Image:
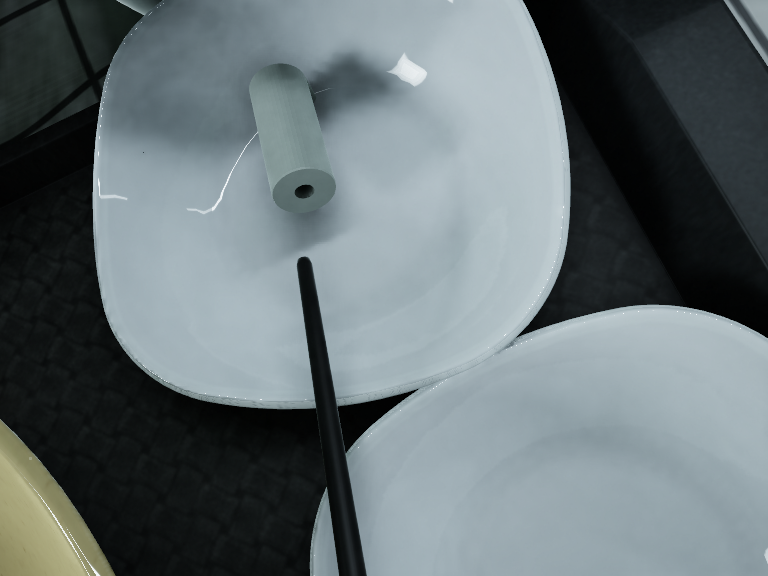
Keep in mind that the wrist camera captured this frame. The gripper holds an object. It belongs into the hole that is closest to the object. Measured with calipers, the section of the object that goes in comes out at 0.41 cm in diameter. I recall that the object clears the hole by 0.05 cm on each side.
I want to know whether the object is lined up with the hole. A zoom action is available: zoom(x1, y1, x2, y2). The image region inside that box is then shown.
zoom(190, 100, 450, 360)
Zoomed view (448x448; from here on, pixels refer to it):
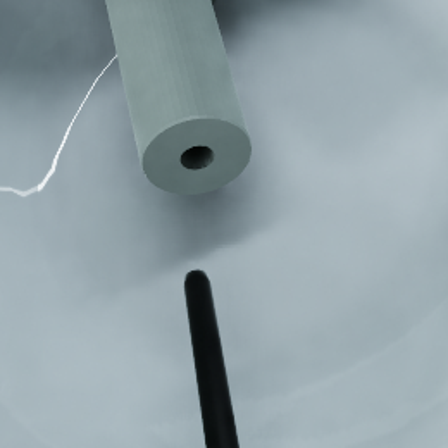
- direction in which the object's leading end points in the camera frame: [-0.19, -0.85, 0.50]
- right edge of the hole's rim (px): x=214, y=153
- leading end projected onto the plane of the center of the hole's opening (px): x=169, y=162
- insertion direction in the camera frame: [-0.24, -0.81, 0.53]
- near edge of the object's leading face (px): x=193, y=266
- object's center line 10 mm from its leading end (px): x=205, y=334
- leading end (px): x=195, y=273
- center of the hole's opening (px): x=197, y=157
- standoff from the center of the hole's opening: 20.7 mm
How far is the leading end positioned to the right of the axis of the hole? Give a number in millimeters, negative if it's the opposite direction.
-4.1
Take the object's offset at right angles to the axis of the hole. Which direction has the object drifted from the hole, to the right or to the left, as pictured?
It has drifted to the left.
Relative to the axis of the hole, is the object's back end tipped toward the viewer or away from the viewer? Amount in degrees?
away, 3°
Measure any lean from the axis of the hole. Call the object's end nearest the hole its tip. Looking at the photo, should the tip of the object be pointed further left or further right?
It should be pointed further left.
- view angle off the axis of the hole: 49°
